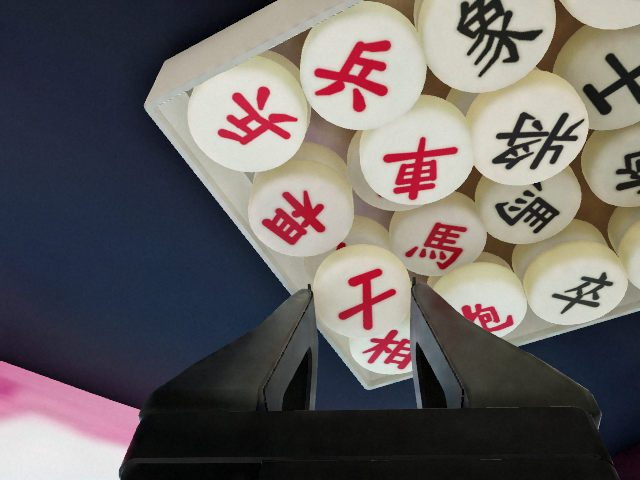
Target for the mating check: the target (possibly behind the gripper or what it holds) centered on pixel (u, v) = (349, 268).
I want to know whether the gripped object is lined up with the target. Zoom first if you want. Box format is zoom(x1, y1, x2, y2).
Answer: zoom(270, 160, 450, 340)
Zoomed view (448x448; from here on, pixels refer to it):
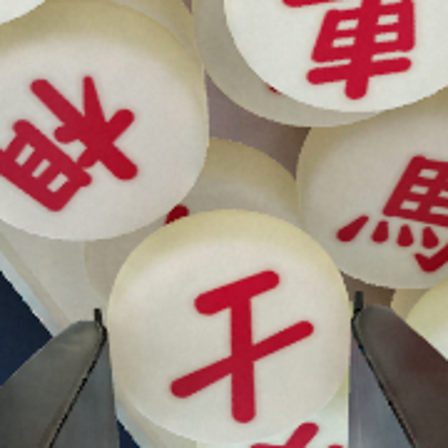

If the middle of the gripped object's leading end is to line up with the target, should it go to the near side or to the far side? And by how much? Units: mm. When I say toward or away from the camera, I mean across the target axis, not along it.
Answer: 0.2 mm to the far side

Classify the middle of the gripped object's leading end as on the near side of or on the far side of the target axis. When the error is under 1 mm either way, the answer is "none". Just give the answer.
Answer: none

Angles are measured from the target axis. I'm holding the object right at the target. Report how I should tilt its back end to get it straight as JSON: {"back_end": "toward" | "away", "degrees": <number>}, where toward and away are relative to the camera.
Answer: {"back_end": "away", "degrees": 12}

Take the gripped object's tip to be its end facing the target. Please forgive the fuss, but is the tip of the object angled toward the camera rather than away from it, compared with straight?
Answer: No
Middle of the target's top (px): (198, 269)
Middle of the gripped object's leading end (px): (227, 306)
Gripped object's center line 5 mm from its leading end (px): (229, 331)
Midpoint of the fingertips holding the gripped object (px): (229, 360)
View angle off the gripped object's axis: 33°
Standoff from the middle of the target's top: 6.4 mm
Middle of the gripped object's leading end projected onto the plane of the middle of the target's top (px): (225, 266)
